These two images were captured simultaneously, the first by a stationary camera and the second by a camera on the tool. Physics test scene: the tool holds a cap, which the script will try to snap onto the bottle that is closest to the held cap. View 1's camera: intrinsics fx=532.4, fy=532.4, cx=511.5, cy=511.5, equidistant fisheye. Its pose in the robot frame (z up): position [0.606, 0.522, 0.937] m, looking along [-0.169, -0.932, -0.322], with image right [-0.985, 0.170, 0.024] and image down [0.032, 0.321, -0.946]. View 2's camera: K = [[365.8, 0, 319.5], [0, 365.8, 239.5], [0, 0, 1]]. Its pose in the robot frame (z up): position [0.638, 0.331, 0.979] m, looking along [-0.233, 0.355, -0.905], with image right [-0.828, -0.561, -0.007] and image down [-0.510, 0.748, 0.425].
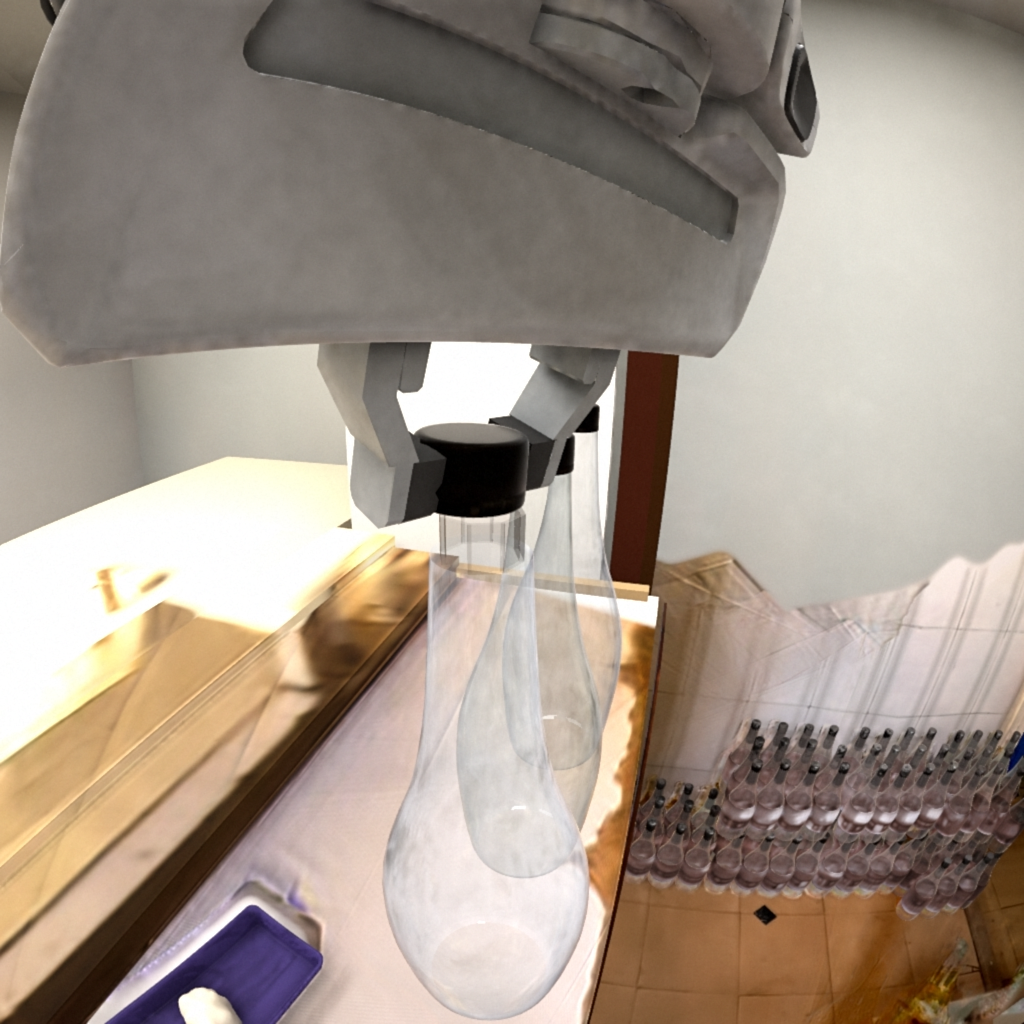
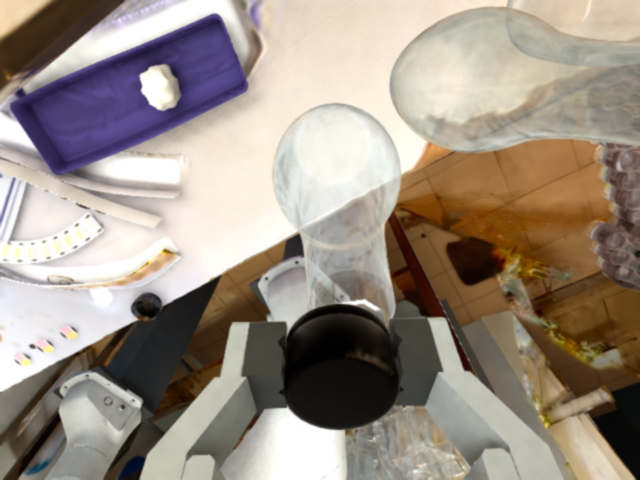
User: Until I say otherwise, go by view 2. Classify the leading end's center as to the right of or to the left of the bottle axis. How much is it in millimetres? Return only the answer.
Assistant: left, 5.0 mm

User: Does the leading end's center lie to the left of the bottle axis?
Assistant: yes

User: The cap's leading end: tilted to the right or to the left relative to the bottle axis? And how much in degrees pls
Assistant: left, 1 degree

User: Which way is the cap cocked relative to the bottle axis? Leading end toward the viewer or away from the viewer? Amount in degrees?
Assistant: toward, 3 degrees

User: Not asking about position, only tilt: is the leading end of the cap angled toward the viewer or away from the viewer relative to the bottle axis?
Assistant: toward
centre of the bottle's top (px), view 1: (481, 510)
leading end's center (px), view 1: (468, 497)
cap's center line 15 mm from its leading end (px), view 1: (470, 442)
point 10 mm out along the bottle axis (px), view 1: (481, 474)
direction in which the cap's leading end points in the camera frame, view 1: [-0.07, 0.94, 0.34]
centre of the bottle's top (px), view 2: (353, 332)
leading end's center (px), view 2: (337, 344)
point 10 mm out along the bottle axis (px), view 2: (356, 356)
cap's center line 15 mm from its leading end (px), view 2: (341, 386)
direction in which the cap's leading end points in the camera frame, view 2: [-0.01, -0.47, 0.88]
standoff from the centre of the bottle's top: 4.6 mm
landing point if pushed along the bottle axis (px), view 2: (337, 333)
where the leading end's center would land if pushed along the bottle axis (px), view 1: (468, 514)

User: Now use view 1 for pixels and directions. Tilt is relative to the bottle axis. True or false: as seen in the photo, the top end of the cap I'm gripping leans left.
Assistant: False

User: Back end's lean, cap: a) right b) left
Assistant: a

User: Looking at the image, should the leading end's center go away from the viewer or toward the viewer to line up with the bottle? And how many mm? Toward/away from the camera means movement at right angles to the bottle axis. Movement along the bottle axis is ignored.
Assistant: away, 3.5 mm
